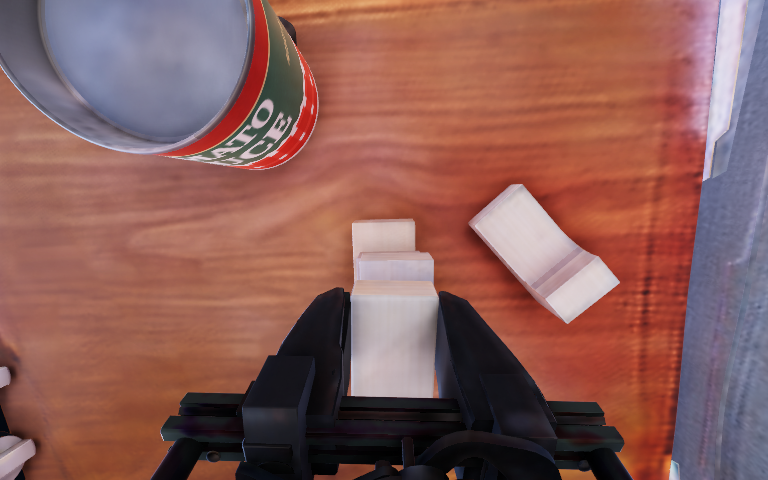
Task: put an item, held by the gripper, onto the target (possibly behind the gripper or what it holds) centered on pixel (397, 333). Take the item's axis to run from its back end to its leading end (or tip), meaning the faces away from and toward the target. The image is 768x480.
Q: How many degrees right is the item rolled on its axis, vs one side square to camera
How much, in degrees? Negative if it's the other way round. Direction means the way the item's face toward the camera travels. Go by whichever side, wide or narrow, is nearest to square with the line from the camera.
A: 3
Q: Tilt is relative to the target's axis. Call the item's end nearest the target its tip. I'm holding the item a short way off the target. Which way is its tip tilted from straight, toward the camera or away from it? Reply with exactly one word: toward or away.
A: toward
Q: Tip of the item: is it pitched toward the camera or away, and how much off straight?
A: Toward, 4°
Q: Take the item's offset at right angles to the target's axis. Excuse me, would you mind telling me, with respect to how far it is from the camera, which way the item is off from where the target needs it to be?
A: Too far from the camera
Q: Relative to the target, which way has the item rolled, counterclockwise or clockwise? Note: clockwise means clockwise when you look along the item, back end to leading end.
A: clockwise
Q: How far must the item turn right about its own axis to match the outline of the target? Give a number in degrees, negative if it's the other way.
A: -2
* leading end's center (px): (392, 351)
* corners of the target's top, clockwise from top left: (358, 260), (435, 259), (433, 400), (362, 401)
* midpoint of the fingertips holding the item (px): (393, 319)
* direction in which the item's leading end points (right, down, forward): [0.01, -0.23, 0.97]
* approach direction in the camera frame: [0.02, -0.16, 0.99]
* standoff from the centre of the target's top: 2.1 mm
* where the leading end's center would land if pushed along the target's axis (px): (392, 348)
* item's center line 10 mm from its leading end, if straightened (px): (392, 365)
